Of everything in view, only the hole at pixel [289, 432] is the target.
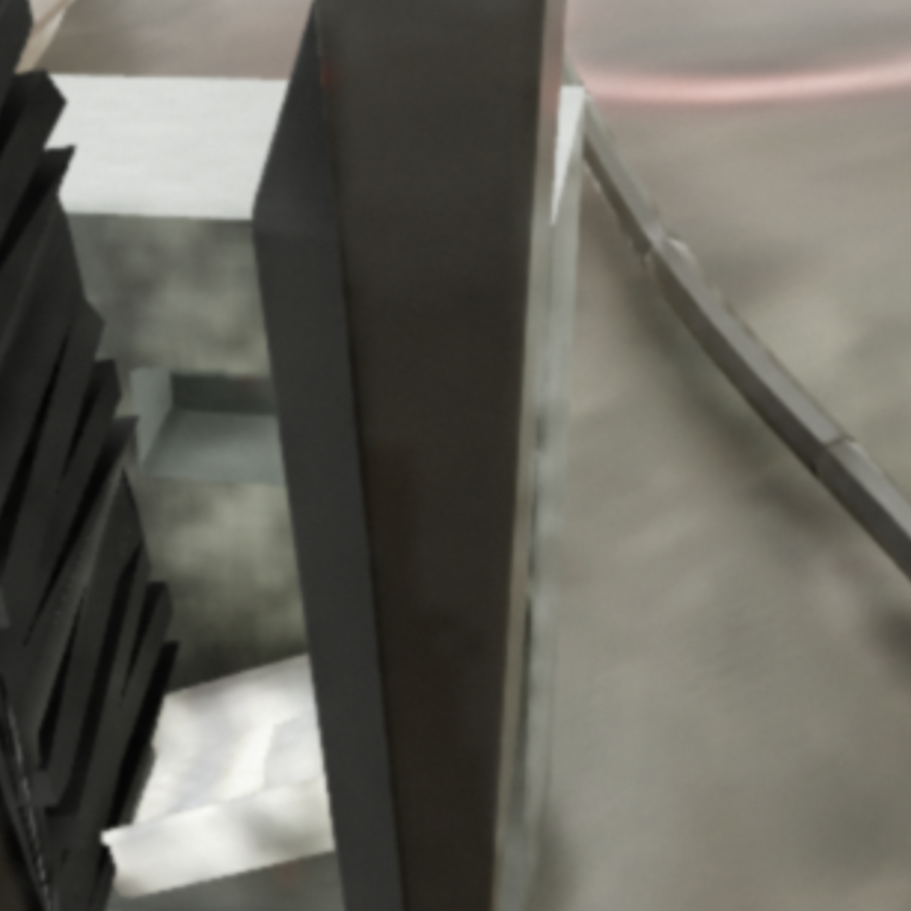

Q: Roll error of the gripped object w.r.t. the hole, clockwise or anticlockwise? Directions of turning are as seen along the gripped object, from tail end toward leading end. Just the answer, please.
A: Anticlockwise

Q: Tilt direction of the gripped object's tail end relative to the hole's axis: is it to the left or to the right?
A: Right

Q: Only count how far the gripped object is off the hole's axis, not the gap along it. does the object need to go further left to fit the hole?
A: yes

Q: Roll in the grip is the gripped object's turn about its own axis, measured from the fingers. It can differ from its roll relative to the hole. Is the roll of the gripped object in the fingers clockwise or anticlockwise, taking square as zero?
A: Anticlockwise

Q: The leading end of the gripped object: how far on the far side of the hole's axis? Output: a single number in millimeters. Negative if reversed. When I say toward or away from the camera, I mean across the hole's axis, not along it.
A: 10.8

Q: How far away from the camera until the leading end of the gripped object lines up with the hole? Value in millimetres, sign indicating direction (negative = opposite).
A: -10.8
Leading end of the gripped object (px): [276, 689]
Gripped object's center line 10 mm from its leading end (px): [242, 808]
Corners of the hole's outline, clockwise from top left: [129, 366], [452, 386], [451, 499], [140, 475]
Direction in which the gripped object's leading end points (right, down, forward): [0.23, -0.58, 0.78]
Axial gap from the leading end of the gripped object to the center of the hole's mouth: 9.2 mm
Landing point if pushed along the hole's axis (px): [308, 596]
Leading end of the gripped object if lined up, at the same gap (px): [254, 520]
